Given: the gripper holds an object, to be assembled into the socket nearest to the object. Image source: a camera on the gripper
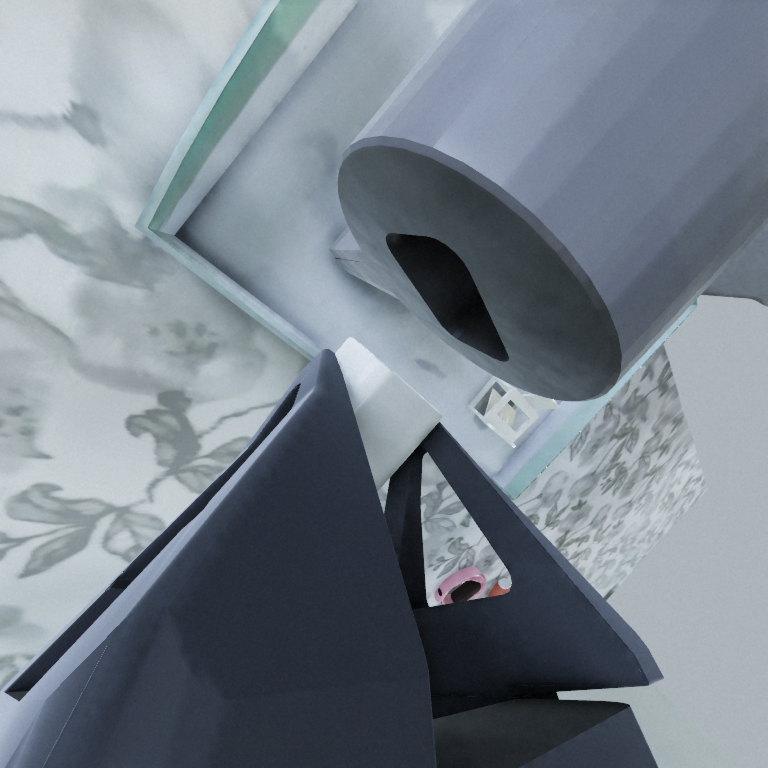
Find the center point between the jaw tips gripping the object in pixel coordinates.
[372, 392]

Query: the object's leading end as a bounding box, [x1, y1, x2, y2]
[350, 335, 443, 415]

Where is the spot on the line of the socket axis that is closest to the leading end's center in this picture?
[391, 370]

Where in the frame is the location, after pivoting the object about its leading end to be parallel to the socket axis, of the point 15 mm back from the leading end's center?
[370, 409]

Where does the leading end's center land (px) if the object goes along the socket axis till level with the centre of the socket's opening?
[442, 328]

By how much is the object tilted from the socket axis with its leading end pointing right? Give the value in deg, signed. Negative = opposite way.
-1

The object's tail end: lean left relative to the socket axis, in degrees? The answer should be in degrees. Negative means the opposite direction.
-1

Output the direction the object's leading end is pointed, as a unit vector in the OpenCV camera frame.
[0.65, -0.76, -0.04]

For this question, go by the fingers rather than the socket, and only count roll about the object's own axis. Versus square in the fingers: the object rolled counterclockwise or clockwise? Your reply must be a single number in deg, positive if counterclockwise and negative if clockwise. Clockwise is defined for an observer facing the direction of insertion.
-9

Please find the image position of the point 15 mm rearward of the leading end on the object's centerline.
[371, 409]

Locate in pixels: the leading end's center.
[398, 377]

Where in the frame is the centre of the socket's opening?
[449, 304]

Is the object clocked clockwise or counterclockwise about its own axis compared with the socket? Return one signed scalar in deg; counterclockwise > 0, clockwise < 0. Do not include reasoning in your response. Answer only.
3

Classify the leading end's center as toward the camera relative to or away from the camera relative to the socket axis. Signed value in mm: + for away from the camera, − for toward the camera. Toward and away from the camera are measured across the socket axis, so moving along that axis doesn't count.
23

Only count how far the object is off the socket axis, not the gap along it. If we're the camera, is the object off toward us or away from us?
away from us
